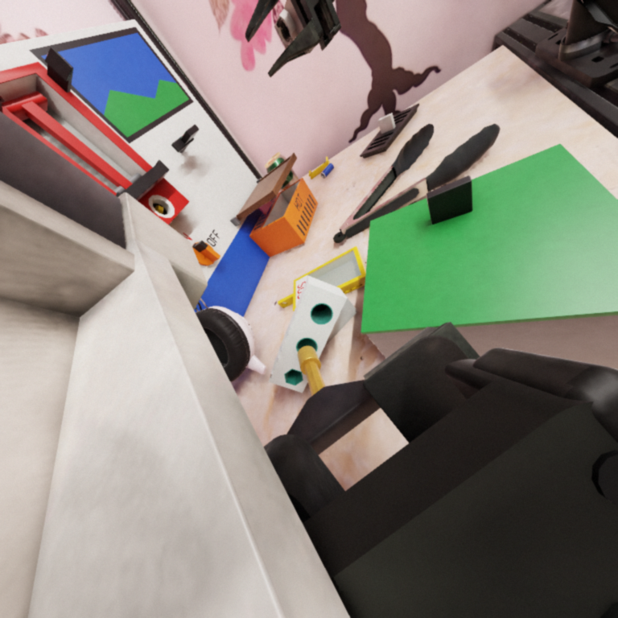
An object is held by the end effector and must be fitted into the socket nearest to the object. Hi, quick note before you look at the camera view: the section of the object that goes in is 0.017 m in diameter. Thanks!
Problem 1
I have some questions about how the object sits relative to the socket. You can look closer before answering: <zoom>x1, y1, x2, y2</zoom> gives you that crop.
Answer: <zoom>260, 330, 360, 430</zoom>
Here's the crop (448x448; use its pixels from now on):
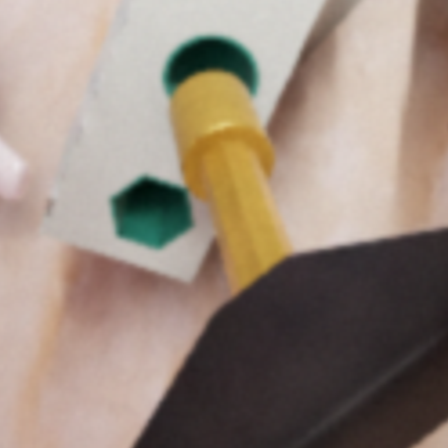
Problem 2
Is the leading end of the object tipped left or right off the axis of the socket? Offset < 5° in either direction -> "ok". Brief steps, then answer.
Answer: Leading end at (208, 104)
50 mm back along its center line: (263, 272)
If it were straight, that would be at (205, 276)
The difference has a component of 57.8 px right
At about 6.66 px/mm, that's 57.8 / 6.66 = 8.7 mm
Its tail end leans asin(8.7 / 50) = 10° that way, so its leading end points left
Answer: Left
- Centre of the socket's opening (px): (211, 78)
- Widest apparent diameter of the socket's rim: 87 px
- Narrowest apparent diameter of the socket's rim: 77 px
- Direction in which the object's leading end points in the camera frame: [-0.18, -0.30, 0.94]
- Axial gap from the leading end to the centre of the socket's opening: 13.6 mm
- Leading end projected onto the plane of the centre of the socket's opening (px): (209, 71)
